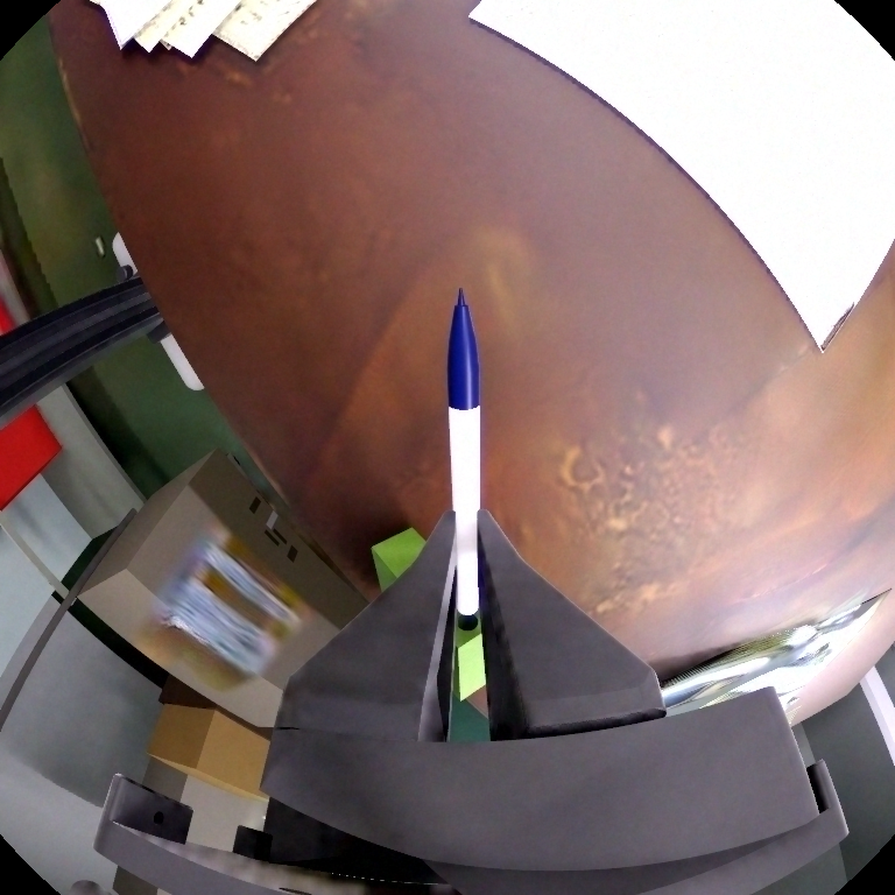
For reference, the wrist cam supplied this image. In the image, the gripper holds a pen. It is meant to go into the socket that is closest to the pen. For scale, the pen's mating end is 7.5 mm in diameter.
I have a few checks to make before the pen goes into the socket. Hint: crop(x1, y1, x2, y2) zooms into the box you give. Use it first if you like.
crop(410, 560, 530, 680)
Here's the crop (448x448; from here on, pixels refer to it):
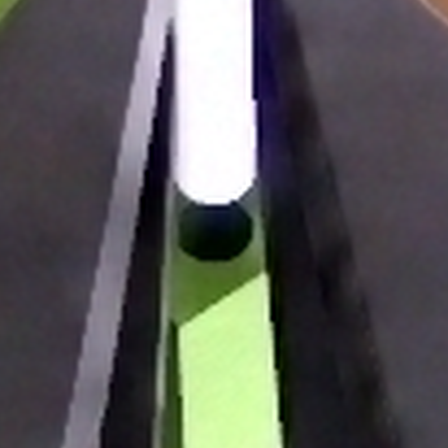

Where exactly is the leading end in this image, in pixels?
[214, 172]

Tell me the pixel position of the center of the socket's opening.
[214, 229]

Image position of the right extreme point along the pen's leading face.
[253, 171]

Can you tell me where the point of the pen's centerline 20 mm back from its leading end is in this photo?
[212, 37]

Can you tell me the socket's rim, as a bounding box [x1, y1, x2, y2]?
[173, 197, 254, 263]

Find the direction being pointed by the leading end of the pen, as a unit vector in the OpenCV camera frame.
[0.04, 0.86, 0.51]

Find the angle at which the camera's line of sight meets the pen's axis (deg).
37°

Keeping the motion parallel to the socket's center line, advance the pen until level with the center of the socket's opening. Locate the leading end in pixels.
[215, 253]

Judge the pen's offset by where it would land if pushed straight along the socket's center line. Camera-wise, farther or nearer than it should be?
Nearer

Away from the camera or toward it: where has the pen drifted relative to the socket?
Toward it

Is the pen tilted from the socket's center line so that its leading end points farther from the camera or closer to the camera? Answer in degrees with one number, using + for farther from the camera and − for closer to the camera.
-1
